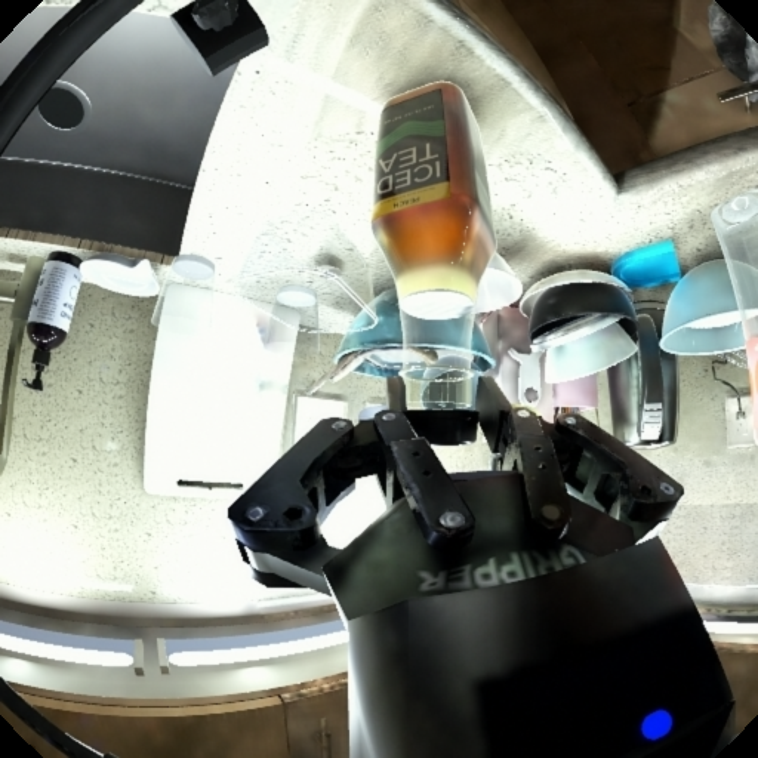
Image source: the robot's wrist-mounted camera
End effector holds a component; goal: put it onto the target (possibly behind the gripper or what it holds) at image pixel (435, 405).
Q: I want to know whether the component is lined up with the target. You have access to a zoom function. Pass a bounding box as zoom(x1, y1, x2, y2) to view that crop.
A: zoom(350, 370, 500, 520)
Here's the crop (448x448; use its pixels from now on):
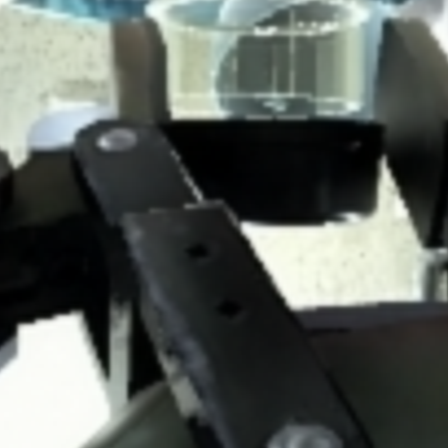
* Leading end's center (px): (265, 122)
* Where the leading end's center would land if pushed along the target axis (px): (266, 106)
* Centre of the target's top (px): (255, 106)
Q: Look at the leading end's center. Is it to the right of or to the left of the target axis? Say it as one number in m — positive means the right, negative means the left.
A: 0.002
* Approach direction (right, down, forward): [0.05, -0.98, 0.17]
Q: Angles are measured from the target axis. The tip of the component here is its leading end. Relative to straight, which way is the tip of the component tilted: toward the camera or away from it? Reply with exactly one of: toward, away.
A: toward
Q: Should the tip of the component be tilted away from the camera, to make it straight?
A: Yes
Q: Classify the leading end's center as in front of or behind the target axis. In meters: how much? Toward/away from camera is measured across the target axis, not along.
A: Can't tell exactly from this view: probably between 0.017 m in front and 0.011 m behind. I'd look again from closer, or from another side.
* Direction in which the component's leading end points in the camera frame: [0.03, -0.99, 0.12]
